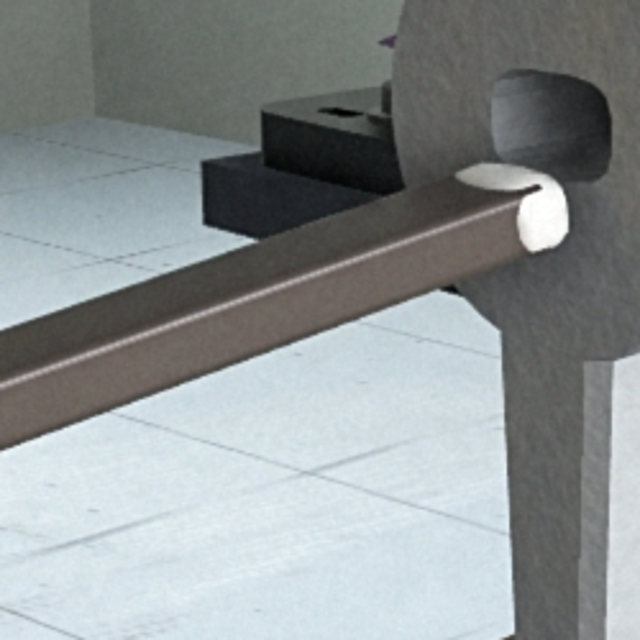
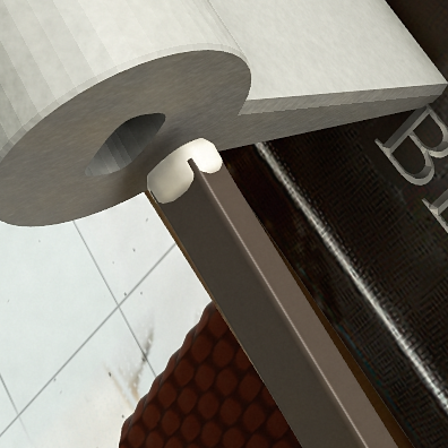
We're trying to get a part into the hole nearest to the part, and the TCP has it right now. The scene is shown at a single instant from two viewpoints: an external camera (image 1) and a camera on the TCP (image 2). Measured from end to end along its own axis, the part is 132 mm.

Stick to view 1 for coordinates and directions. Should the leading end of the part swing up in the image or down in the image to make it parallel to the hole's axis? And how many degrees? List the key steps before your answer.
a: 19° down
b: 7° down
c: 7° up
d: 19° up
Leading end at [533, 199]
30 mm back along its center line: [142, 339]
If it were straight, that would be at [169, 276]
The difference has a component of 57.5 px down in the image
At about 16.82 px/mm, that's 57.5 / 16.82 = 3.4 mm
Its rear end leans asin(3.4 / 30) = 7° that way, so its leading end points up in the image
=> b
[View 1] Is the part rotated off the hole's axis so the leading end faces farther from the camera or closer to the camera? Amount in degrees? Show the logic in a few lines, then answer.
Leading end at [533, 199]
30 mm back along its center line: [142, 339]
If it were straight, that would be at [169, 276]
The difference has a component of 47.3 px farther from the camera
At about 9.84 px/mm, that's 47.3 / 9.84 = 4.8 mm
Its rear end leans asin(4.8 / 30) = 9° that way, so its leading end points closer to the camera
=> 9° closer
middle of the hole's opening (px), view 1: [550, 126]
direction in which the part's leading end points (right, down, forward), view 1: [0.77, -0.31, 0.55]
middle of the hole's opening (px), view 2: [125, 145]
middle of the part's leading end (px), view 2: [172, 155]
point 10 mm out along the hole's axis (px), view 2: [168, 222]
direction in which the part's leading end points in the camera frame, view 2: [-0.51, -0.84, 0.20]
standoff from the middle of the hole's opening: 2.9 mm
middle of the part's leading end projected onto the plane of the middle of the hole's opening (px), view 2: [160, 133]
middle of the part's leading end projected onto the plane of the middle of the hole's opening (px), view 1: [565, 192]
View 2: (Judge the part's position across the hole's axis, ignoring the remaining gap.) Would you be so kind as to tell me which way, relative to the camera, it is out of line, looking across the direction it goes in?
Away from the camera
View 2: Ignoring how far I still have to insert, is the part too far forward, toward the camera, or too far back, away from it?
It's too far back.
